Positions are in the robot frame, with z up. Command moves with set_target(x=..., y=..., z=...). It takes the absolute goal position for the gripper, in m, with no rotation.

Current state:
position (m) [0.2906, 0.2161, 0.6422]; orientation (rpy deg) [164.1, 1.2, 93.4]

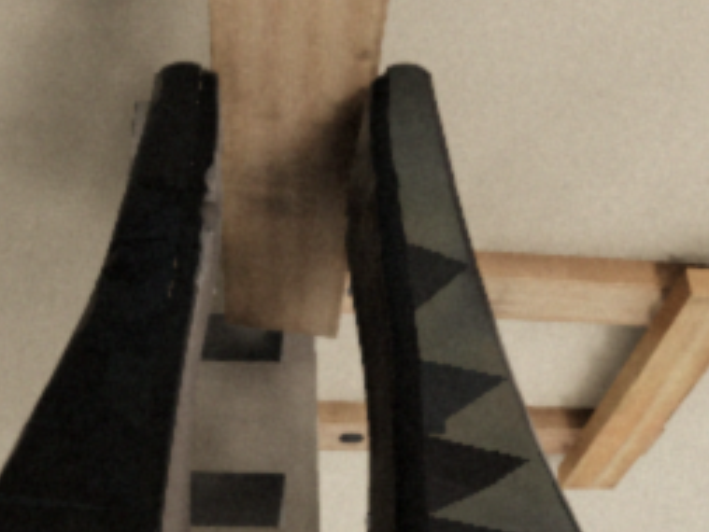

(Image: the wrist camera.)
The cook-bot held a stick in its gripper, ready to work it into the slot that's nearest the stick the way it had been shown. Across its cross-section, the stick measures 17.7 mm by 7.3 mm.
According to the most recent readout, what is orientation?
[164.1, 1.2, 93.4]
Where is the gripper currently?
[0.2906, 0.2161, 0.6422]
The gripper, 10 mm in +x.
set_target(x=0.3006, y=0.2161, z=0.6422)
